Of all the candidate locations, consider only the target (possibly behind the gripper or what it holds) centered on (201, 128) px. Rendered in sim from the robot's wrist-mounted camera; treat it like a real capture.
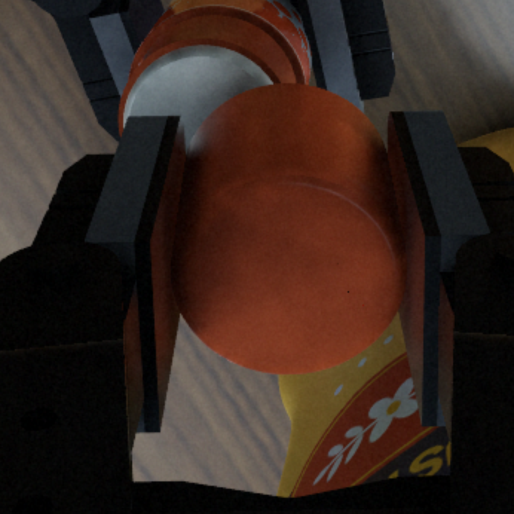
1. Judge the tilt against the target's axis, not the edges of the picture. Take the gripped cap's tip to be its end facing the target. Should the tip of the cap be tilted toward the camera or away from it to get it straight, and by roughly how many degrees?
Away from the camera, 6°
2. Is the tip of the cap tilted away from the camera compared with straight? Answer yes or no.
no
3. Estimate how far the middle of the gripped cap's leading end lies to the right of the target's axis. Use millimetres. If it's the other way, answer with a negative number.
13.0
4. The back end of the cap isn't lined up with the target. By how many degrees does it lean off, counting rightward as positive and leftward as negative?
+6°
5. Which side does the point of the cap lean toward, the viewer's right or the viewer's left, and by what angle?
The viewer's left, 6°
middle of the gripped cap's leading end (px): (286, 177)
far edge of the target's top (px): (179, 201)
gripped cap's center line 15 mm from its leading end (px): (288, 236)
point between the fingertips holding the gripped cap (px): (288, 204)
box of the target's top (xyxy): [122, 50, 282, 204]
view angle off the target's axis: 20 degrees
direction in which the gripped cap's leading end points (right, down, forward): [-0.02, -0.33, 0.94]
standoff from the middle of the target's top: 8.6 mm
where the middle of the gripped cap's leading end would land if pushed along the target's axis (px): (291, 155)
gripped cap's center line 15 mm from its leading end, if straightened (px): (278, 221)
